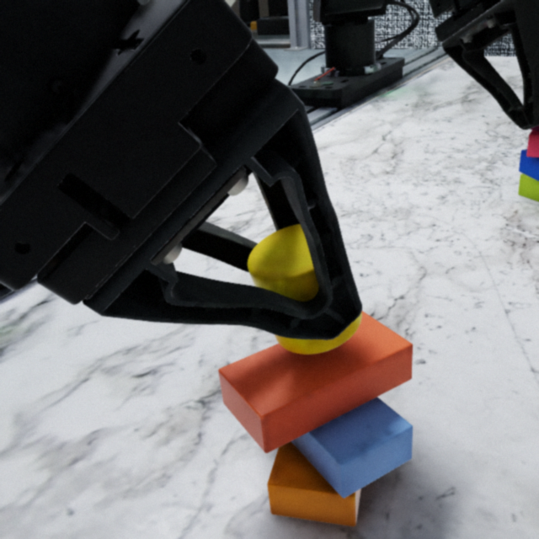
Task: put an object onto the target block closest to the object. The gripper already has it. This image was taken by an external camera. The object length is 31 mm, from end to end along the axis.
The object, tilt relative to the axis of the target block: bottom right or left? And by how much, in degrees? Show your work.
Bottom at (318, 323)
30 mm back along its center line: (293, 251)
If it were straight, that would be at (313, 242)
The difference has a component of 20.5 px left
At about 3.26 px/mm, that's 20.5 / 3.26 = 6.3 mm
Its tail end leans asin(6.3 / 30) = 12° that way, so its bottom points right
Answer: right, 12 degrees
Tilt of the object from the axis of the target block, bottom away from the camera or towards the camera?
away
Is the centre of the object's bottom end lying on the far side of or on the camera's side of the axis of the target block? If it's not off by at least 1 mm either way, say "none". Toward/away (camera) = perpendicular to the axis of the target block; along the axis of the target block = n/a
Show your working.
Bottom at (318, 323), target block at (316, 356)
Gap along the axis ≈ 9.9 mm
Pushed straight on, it lands at (319, 348)
Its miss has a component of 8.0 px away from the camera
Scale that way ≈ 1.77 px/mm
Offset = 8.0 / 1.77 = 4.5 mm
Answer: far side
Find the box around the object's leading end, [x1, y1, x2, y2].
[275, 294, 362, 356]
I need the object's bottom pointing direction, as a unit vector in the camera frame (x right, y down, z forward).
[0.30, 0.79, 0.54]
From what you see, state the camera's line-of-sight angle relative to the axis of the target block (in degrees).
53 degrees
